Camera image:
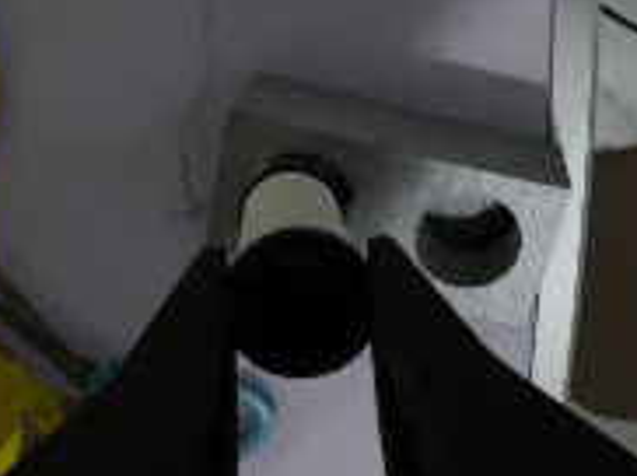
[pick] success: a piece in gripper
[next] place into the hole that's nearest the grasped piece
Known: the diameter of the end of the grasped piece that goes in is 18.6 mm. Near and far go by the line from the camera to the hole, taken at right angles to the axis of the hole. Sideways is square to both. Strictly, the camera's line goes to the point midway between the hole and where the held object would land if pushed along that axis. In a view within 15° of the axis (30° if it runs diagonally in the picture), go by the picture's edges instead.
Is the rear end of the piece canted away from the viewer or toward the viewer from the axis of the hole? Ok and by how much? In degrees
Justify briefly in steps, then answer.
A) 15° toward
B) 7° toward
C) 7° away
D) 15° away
If it were straight, the piece would be seen about 27° from end-on
It's seen about 12° from end-on
Its rear end leans 27 - 12 = 15° toward the viewer, so its leading end points away from the viewer
Answer: A
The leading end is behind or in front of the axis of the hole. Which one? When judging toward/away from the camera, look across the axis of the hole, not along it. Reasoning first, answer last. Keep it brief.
Leading end at (290, 212), hole at (301, 201)
Gap along the axis ≈ 27.7 mm
Pushed straight in, it lands at (317, 156)
Its miss has a component of 47.3 px toward the viewer
Scale that way ≈ 4.33 px/mm
Offset = 47.3 / 4.33 = 10.9 mm
Answer: In front
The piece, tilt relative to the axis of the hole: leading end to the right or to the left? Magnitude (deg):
Left, 5°
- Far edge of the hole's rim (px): (281, 243)
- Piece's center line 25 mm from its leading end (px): (289, 247)
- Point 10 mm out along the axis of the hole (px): (292, 221)
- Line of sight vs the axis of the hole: 26°
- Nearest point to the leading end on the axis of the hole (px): (273, 261)
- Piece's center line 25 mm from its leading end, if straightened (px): (258, 279)
